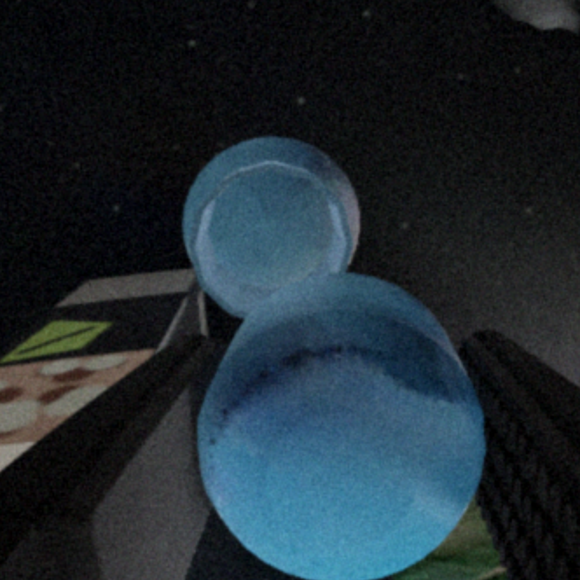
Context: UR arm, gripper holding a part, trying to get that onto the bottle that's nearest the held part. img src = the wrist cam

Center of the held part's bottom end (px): x=341, y=389
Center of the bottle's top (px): x=271, y=245
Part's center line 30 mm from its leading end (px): x=341, y=473
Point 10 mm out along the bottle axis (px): x=270, y=253

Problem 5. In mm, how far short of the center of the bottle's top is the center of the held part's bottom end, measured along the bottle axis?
Hard to tell when looking along the axis: about 29 to 44 mm. A side view would settle it.
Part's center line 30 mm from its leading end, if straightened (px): x=364, y=474
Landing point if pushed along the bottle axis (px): x=325, y=335

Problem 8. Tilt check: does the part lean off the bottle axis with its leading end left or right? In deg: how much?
Right, 5°

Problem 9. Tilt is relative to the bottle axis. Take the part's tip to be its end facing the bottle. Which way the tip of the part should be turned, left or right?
It should be turned to the left.

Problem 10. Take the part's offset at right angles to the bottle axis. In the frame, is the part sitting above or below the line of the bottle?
Below

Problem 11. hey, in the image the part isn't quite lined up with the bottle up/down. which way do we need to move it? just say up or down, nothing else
up
